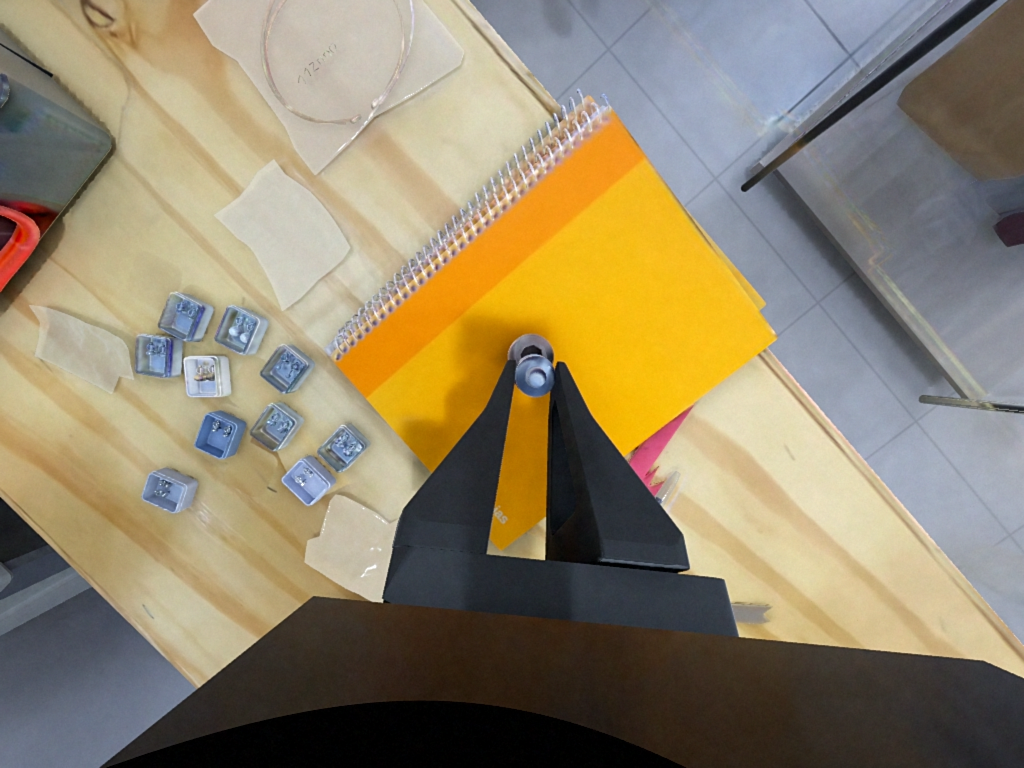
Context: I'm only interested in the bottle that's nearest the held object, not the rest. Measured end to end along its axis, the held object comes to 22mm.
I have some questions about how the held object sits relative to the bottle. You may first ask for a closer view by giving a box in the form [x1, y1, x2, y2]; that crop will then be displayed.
[470, 320, 590, 440]
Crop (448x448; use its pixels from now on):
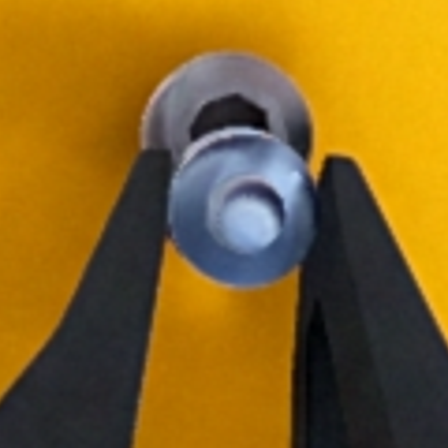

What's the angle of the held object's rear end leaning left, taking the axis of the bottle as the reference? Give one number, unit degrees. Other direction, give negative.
-2

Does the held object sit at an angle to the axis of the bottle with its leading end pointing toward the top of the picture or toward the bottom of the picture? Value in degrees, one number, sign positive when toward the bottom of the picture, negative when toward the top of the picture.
1

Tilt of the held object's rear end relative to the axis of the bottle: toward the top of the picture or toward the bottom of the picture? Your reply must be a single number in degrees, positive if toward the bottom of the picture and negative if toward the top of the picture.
-1

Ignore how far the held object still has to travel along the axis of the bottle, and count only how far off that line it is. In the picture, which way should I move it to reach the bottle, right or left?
left

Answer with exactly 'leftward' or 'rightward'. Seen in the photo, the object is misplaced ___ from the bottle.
rightward

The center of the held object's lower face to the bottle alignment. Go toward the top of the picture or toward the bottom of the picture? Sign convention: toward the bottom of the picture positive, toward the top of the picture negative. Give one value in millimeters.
-7.6

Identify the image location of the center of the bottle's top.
[231, 136]

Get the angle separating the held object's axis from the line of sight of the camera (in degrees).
5 degrees

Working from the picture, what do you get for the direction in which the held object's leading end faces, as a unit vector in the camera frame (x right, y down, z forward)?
[0.01, -0.08, 1.00]

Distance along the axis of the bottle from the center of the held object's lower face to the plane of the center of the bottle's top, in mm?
Can't tell exactly when looking along the axis: about 0 to 14 mm. A side view would settle it.

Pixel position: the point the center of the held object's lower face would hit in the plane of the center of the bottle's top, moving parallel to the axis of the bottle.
[238, 204]

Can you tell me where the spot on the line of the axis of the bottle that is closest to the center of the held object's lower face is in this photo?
[231, 136]

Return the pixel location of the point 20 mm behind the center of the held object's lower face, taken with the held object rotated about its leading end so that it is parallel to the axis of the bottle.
[244, 220]

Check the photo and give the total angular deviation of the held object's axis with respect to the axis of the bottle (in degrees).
2 degrees
